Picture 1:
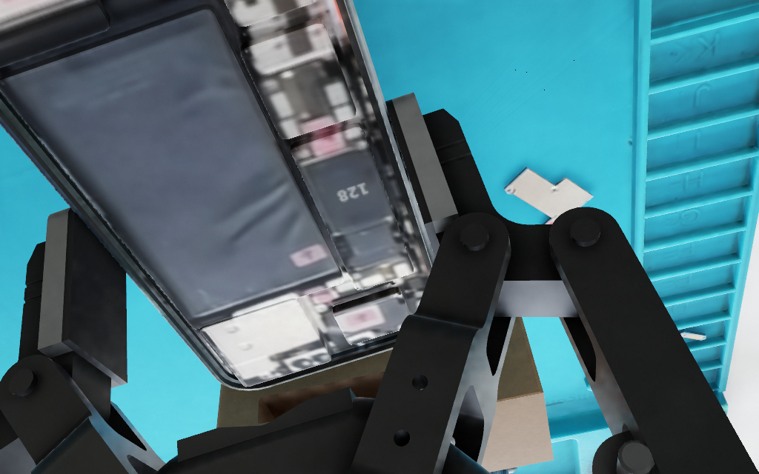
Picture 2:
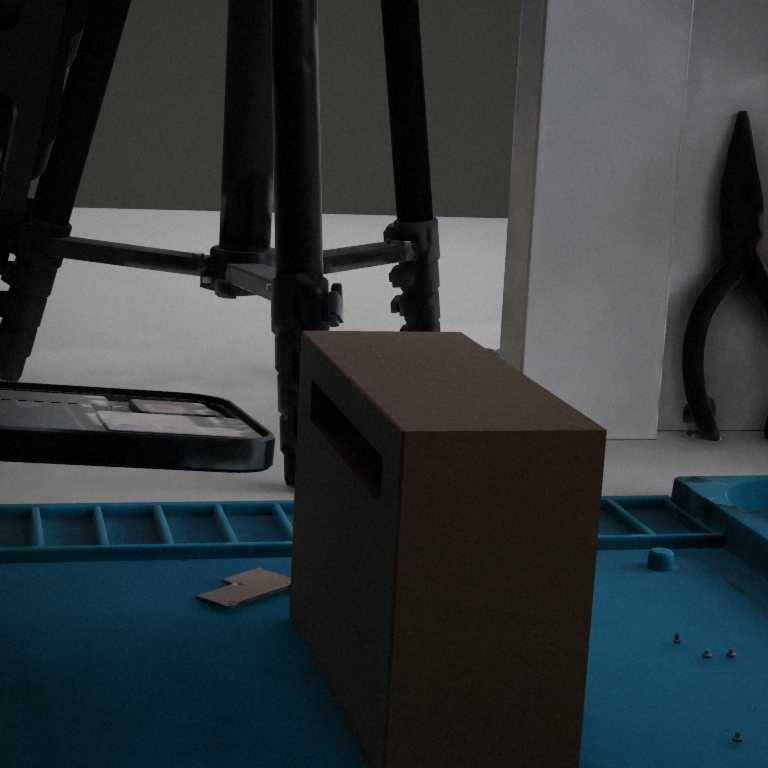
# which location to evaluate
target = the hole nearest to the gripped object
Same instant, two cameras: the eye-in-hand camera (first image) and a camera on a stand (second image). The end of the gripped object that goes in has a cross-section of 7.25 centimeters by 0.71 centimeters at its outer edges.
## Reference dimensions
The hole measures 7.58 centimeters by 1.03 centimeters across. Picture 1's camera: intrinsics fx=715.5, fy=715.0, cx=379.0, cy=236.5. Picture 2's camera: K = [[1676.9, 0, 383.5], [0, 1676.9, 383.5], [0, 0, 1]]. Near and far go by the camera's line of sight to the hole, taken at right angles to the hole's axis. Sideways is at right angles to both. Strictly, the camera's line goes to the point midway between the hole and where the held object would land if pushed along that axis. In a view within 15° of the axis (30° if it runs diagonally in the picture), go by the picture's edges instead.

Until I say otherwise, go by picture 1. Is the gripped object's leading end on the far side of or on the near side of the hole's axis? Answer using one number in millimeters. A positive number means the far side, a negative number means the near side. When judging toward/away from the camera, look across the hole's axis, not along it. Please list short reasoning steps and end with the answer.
Picture 1: leading end at (343, 355), hole at (367, 388)
Picture 2: leading end at (251, 431), hole at (342, 436)
Let g be the gap along the axis, d the offset away from picture 1's camera, and s the offset to the right in picture 1
s ≈ -2.5 mm
In picture 1 it looks 12.0 mm out along the axis: 0.6 g + 0.8 d + 0.01 s = 12.0
In picture 2 it looks 20.7 mm out along the axis: 0.98 g - 0.01 d + 0.22 s = 20.7
Solving: g = 21.7 mm, d = -1.2 mm
Answer: -1.2

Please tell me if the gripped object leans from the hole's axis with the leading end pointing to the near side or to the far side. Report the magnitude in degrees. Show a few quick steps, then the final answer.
If it were straight, the gripped object would be seen about 40° from end-on
It's seen about 36° from end-on
Its tail end leans 40 - 36 = 4° to the near side, so its leading end points to the far side
Answer: far side, 4°

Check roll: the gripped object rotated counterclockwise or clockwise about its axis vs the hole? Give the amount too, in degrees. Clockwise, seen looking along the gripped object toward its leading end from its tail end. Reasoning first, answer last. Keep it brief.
Across its leading end, its midline runs from (253, 383) to (435, 326)
Matched to the hole, that would run from (252, 376) to (437, 333)
So it's rolled about 5° counterclockwise
Answer: counterclockwise, 5°

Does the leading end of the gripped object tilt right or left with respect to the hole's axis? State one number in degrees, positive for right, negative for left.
3
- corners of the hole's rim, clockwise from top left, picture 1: (258, 397), (477, 351), (483, 377), (257, 424)
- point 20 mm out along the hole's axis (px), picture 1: (351, 352)
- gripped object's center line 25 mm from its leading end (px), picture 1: (317, 309)
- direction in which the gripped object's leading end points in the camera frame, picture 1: [0.26, 0.64, 0.72]
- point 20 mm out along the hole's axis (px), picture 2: (257, 437)
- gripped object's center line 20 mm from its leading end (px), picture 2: (163, 426)
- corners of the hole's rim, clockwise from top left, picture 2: (311, 379), (382, 457), (379, 504), (310, 419)
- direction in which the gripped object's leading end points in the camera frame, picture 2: [0.96, 0.06, 0.28]
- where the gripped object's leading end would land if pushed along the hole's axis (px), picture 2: (345, 430)
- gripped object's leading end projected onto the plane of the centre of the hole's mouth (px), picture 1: (361, 394)

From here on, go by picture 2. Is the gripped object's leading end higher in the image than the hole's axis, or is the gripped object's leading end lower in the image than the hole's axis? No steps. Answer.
higher

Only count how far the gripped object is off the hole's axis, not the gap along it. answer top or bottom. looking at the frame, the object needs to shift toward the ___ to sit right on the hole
bottom
